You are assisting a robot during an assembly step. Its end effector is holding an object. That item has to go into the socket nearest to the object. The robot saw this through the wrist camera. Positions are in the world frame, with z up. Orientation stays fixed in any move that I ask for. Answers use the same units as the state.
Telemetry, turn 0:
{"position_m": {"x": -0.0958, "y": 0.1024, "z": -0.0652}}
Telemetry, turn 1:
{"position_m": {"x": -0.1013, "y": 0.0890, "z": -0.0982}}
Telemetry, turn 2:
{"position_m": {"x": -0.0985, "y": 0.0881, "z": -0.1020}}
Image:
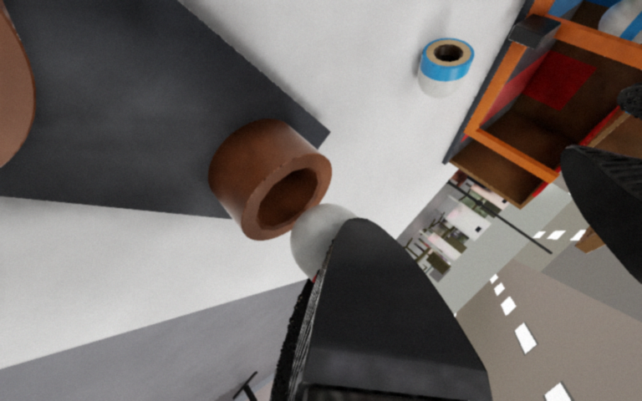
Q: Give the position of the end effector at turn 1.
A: {"x": -0.1013, "y": 0.0890, "z": -0.0982}
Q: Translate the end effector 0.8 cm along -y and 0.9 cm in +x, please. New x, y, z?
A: {"x": -0.0895, "y": 0.0801, "z": -0.1020}
